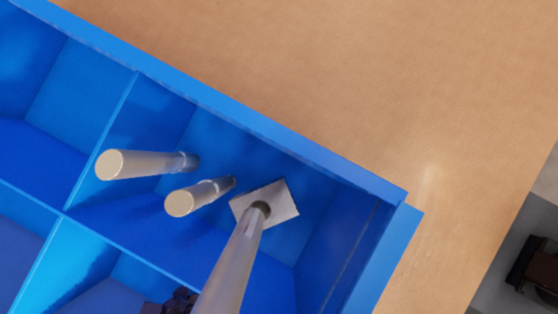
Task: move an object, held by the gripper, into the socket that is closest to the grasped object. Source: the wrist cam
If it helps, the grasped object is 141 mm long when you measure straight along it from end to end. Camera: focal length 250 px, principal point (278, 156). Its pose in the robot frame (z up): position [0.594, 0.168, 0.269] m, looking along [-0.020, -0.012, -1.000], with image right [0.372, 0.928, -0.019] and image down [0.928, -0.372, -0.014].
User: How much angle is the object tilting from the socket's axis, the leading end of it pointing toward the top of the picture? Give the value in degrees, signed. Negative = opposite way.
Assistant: 11
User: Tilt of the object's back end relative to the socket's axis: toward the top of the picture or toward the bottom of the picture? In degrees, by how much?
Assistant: Down, 11°
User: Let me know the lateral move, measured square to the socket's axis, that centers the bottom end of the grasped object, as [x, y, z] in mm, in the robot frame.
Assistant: [1.2, 2.1, 0.0]
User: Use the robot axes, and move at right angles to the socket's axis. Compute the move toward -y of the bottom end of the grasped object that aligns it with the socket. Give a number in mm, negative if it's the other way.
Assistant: -2.1
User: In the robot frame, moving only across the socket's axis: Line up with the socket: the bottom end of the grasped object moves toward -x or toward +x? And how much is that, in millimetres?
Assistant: +x, 1.2 mm
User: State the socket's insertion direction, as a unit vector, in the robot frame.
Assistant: [0.00, 0.00, -1.00]
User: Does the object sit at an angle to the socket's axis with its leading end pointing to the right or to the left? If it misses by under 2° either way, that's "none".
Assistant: Right
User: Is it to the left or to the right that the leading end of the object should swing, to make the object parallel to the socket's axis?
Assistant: Left
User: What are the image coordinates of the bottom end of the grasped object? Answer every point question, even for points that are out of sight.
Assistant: (253, 216)
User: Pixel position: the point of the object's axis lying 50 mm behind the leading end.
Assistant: (239, 251)
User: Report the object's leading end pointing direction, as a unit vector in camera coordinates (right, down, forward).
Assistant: [0.06, -0.18, 0.98]
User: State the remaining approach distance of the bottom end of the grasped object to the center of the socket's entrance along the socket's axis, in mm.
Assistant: Can't tell exactly when looking along the axis: roughly 8 to 32 mm. A side view would settle it.
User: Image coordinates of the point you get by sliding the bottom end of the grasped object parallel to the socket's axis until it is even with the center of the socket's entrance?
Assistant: (256, 210)
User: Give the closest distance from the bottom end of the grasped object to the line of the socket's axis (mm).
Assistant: 2.4 mm
